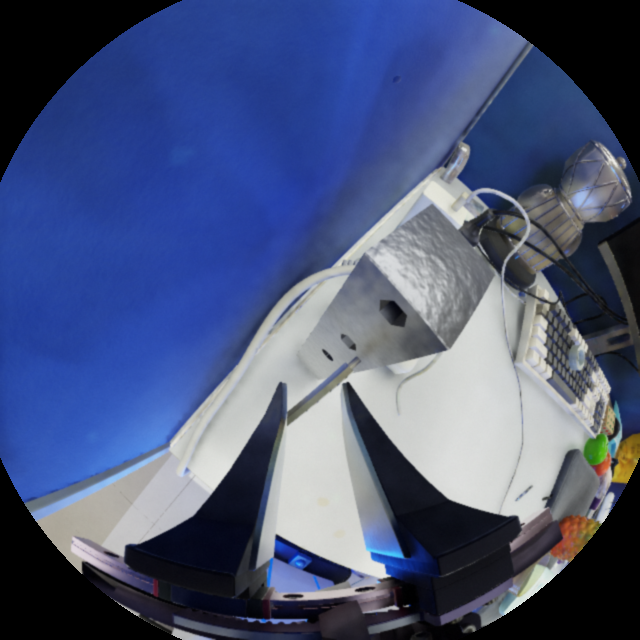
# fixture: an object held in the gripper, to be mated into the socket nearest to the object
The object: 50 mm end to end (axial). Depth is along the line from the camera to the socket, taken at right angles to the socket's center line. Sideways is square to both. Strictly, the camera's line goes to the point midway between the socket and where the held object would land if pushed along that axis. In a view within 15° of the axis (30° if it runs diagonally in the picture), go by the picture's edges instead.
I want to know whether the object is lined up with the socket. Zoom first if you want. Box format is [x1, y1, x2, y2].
[310, 300, 420, 410]
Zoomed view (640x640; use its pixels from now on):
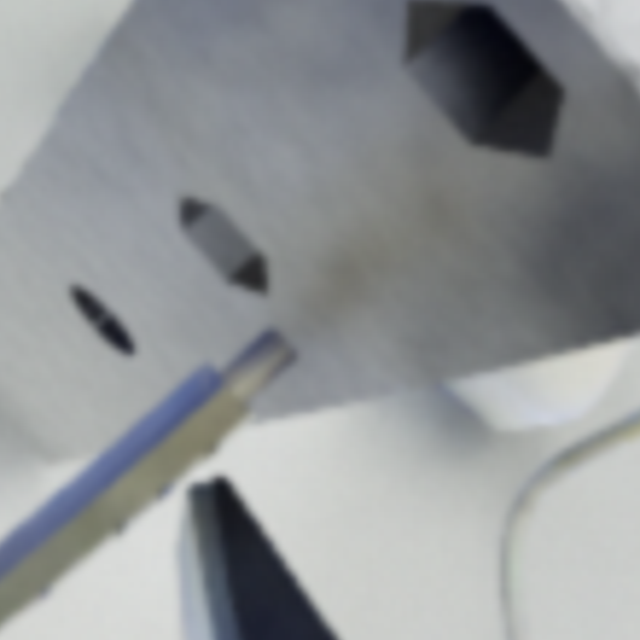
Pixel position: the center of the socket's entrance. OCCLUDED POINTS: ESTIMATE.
(222, 245)
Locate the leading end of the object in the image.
(285, 341)
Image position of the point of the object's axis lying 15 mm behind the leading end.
(123, 483)
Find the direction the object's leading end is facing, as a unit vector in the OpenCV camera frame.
[0.74, -0.67, 0.01]
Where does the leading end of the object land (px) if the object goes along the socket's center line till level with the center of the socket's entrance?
(295, 330)
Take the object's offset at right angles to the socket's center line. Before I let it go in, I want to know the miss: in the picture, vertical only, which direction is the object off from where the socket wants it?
Down
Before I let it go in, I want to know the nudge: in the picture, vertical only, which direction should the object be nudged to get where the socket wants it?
Up
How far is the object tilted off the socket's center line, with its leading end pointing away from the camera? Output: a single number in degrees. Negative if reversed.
-18
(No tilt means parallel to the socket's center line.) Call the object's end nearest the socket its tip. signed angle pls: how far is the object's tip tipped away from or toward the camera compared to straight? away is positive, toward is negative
-18°
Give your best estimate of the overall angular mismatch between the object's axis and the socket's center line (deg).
18
